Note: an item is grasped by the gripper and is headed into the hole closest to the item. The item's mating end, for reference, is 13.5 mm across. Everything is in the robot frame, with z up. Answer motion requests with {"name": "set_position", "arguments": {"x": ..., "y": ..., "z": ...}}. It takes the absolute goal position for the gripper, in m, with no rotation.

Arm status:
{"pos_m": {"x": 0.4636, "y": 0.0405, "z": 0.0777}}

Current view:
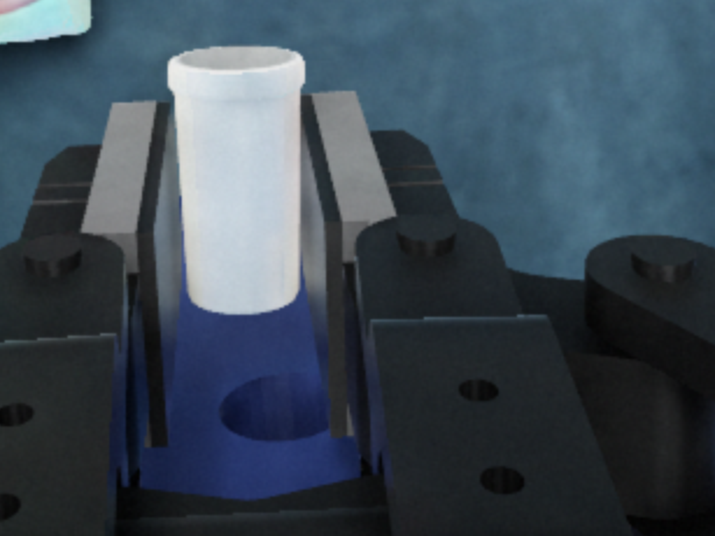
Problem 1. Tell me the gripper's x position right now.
0.4636 m
